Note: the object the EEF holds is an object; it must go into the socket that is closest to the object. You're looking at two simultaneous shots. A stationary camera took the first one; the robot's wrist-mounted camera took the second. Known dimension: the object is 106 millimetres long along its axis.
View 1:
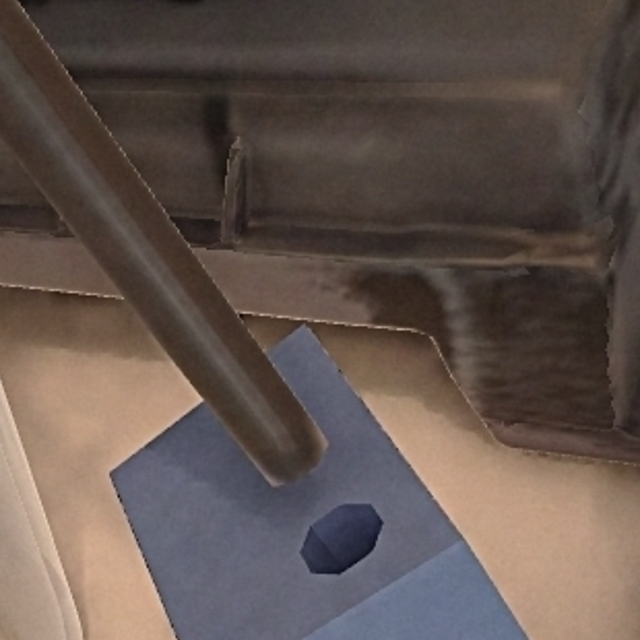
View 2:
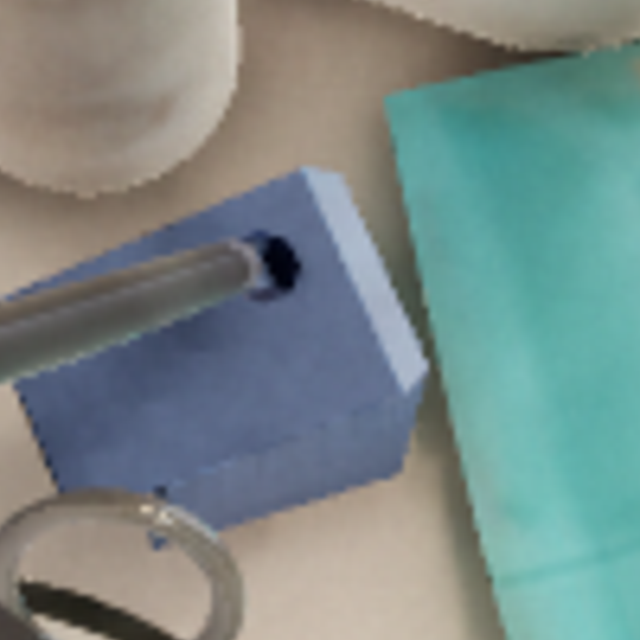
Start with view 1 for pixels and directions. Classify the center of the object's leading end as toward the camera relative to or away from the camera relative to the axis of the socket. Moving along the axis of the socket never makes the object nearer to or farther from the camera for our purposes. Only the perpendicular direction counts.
Away

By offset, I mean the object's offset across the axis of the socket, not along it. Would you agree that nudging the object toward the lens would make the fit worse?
No

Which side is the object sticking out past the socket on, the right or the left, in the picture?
right

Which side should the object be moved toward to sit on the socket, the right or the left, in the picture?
left

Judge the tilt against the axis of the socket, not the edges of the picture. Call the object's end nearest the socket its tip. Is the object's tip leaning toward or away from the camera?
It's leaning toward the camera.

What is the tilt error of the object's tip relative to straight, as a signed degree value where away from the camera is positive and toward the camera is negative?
-12°
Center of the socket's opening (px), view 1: (340, 539)
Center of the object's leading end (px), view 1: (297, 460)
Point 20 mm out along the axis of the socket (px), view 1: (217, 377)
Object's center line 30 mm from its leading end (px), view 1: (62, 126)
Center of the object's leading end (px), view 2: (231, 267)
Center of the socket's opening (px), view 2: (263, 267)
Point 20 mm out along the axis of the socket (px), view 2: (230, 273)
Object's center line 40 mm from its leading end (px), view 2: (44, 319)
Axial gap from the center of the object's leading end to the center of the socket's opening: 8 mm
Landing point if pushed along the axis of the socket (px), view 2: (244, 265)
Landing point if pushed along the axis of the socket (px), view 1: (343, 521)
